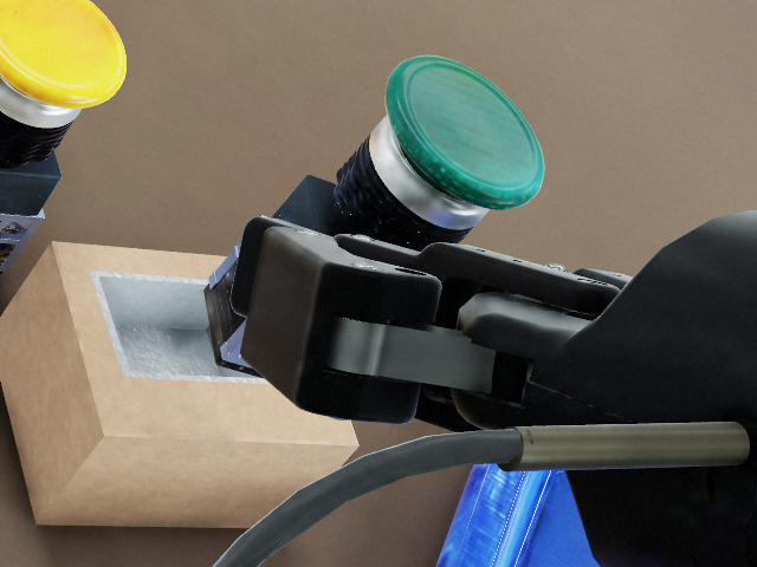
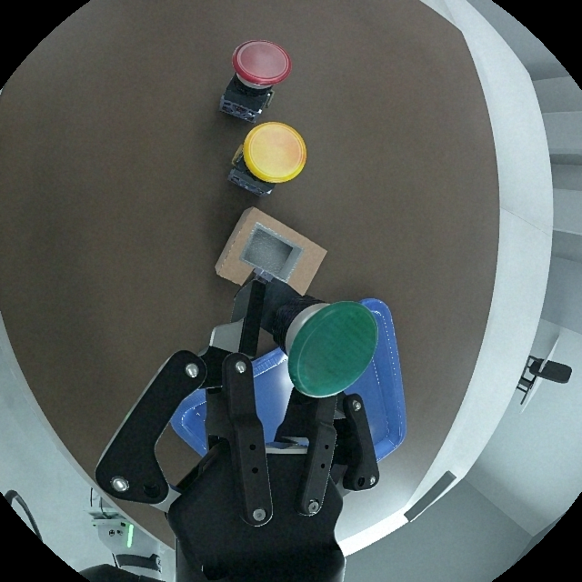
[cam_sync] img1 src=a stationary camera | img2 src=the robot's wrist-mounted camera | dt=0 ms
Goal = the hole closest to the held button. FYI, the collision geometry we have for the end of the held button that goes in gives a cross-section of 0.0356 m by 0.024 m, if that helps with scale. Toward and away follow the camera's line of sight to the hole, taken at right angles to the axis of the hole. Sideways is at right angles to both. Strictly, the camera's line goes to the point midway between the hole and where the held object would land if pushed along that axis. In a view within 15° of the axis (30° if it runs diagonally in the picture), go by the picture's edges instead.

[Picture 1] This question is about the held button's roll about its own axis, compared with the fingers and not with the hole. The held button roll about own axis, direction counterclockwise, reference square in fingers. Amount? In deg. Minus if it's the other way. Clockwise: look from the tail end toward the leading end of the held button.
-12
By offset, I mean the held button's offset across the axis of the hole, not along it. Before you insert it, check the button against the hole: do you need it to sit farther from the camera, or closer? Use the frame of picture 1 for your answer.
Farther
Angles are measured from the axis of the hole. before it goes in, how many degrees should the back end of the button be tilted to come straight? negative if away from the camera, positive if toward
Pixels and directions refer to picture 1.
+5°
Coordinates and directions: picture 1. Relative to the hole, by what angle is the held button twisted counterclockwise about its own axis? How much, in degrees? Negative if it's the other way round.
-11
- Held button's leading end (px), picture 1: (273, 347)
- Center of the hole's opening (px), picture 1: (184, 328)
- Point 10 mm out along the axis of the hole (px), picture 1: (203, 304)
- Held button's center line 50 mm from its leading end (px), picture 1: (396, 209)
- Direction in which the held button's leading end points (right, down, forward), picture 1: [-0.55, 0.60, 0.58]
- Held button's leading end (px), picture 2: (264, 297)
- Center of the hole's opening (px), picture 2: (272, 253)
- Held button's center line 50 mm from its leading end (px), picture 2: (302, 328)
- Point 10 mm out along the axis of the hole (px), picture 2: (276, 255)
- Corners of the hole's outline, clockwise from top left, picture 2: (258, 224), (301, 249), (285, 281), (240, 258)
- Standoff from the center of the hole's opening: 31.7 mm
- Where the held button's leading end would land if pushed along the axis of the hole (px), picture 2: (254, 286)
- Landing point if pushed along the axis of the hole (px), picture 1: (210, 424)
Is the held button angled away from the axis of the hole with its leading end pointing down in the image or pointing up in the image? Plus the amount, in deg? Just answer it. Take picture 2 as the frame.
Up, 1°
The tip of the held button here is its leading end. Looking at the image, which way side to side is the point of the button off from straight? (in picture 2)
Left
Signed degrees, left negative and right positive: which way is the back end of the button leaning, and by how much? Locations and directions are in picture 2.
+5°
